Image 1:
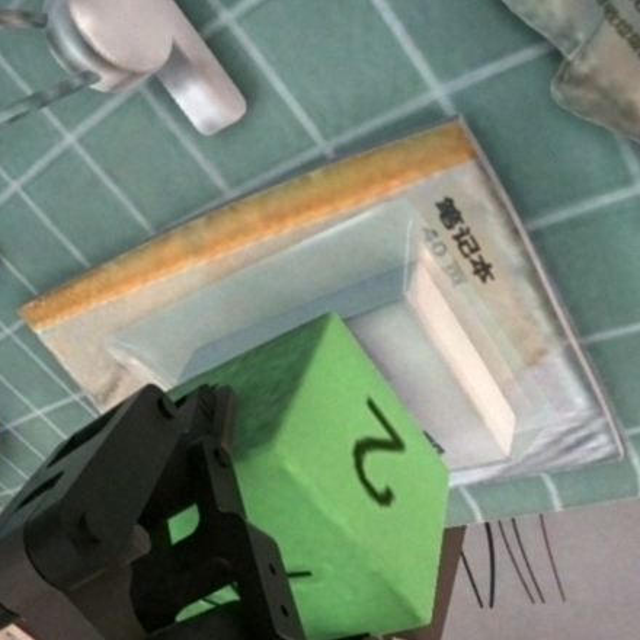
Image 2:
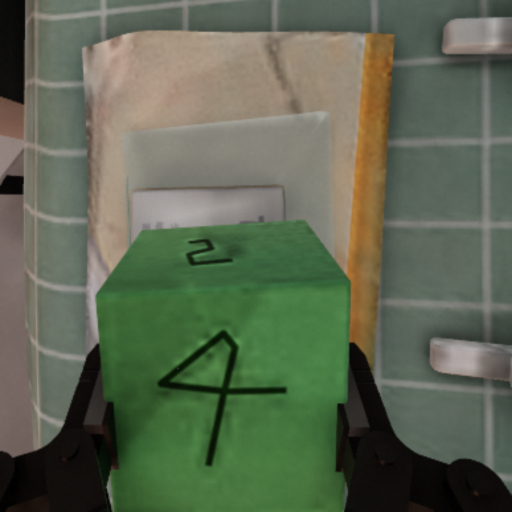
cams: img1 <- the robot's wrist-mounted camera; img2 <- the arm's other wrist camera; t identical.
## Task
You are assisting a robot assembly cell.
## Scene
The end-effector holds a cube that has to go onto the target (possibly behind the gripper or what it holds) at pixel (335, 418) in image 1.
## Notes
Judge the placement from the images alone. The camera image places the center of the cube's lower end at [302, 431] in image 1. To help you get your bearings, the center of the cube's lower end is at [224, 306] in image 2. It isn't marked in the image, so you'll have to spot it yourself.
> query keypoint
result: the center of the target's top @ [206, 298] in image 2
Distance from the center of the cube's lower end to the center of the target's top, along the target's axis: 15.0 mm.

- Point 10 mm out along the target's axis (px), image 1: [326, 440]
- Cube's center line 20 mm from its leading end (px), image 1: [287, 470]
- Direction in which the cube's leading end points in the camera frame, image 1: [0.20, -0.61, 0.77]
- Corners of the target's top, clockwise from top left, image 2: [122, 181], [291, 175], [298, 427], [128, 413]
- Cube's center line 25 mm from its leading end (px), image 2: [223, 337]
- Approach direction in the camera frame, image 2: [0.21, 0.01, 0.98]
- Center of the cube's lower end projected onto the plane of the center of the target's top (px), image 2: [229, 298]
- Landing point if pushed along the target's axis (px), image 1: [316, 398]
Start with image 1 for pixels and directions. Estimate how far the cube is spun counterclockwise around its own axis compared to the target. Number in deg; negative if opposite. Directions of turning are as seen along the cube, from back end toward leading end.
-1
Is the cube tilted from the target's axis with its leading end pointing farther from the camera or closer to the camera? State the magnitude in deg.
14° farther
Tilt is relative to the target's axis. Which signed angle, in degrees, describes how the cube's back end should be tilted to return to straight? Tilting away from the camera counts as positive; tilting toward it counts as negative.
+14°
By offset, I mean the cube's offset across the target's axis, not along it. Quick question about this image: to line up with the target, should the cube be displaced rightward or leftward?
It should be displaced rightward.
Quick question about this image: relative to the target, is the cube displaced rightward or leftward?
It's displaced leftward.
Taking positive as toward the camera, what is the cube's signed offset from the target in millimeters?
+6.3 mm
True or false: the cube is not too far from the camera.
True
